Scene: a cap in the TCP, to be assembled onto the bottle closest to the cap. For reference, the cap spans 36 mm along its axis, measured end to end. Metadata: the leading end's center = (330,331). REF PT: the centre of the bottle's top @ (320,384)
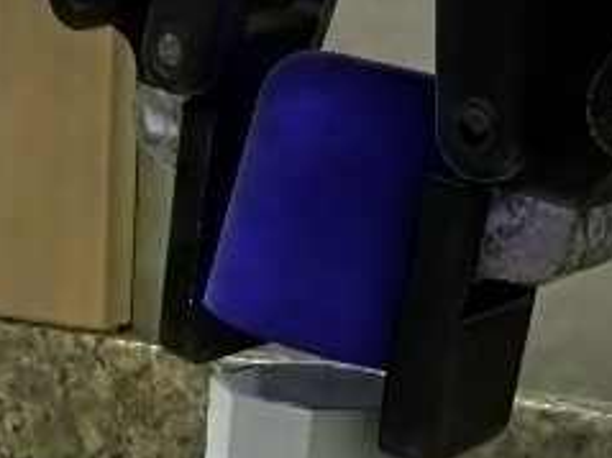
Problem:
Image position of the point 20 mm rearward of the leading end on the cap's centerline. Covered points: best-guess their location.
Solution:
(370,189)

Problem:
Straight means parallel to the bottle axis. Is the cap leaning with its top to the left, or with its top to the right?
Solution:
Top to the right

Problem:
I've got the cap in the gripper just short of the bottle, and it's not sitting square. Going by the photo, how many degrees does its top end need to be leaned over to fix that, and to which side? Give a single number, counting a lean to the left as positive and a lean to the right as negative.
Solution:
11.4°

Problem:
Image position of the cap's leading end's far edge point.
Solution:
(332,307)

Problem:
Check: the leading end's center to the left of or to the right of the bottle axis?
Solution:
Right

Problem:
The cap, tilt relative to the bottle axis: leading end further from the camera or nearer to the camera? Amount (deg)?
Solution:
1.5° further

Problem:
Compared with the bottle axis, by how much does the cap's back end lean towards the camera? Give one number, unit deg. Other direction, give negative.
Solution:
1.5

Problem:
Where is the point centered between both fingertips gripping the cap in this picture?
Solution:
(324,397)

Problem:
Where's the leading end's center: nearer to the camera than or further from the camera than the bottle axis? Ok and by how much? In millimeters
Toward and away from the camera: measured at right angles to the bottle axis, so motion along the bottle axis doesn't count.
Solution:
1.5 mm further

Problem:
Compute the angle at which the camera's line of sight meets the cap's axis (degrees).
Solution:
78.7

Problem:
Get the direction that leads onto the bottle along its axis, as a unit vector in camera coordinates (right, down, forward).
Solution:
[-0.02, 0.97, 0.26]

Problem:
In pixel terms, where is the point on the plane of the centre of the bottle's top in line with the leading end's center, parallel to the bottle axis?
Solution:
(326,382)

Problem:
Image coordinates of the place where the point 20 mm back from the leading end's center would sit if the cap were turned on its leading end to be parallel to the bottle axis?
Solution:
(341,185)

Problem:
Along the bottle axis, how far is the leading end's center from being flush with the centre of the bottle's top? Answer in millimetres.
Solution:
7.3 mm

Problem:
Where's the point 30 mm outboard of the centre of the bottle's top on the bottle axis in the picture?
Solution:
(336,165)

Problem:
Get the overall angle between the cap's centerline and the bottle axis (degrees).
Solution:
11.5
